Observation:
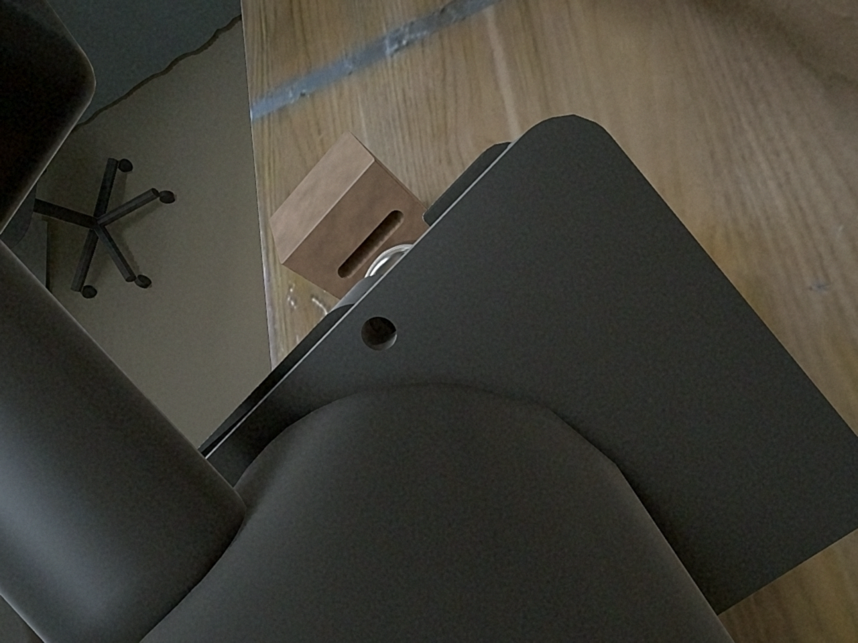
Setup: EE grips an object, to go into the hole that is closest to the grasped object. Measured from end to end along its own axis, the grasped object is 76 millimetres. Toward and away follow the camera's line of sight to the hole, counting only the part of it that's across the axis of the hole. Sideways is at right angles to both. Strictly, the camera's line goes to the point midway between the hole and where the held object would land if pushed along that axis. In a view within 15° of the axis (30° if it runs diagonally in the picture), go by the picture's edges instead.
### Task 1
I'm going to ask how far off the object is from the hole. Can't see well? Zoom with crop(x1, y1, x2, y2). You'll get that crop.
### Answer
crop(300, 170, 440, 310)
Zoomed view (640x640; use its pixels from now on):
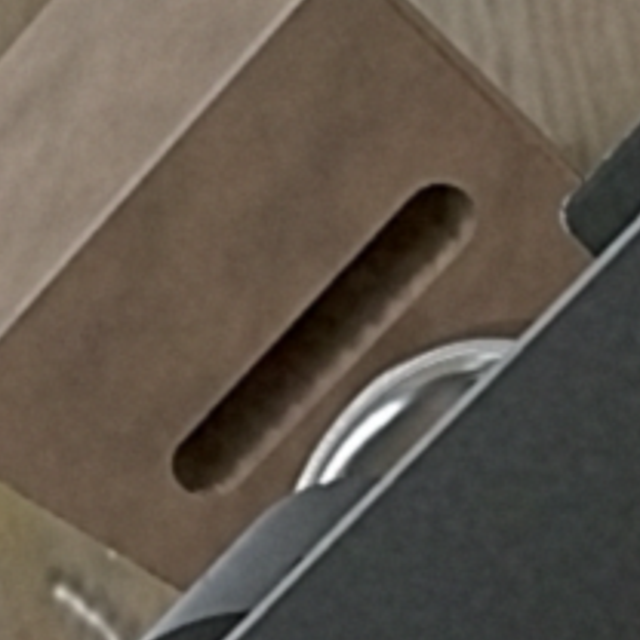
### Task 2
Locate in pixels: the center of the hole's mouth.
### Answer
x=322, y=344
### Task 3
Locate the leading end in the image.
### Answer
x=373, y=399
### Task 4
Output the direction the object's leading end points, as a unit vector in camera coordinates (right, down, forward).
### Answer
[-0.44, -0.67, 0.60]
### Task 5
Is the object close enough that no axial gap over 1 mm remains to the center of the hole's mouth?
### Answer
No
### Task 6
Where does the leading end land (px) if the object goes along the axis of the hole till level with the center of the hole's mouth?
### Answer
x=316, y=307
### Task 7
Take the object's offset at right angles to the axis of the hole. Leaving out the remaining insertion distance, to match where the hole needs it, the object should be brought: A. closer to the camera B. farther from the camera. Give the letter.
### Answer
B
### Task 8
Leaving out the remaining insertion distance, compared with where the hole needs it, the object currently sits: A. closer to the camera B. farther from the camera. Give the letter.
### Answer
A
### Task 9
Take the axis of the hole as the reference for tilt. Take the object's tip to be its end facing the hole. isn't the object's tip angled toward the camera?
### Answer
yes
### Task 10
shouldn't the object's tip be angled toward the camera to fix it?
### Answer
no
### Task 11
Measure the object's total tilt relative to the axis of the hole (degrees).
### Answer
8
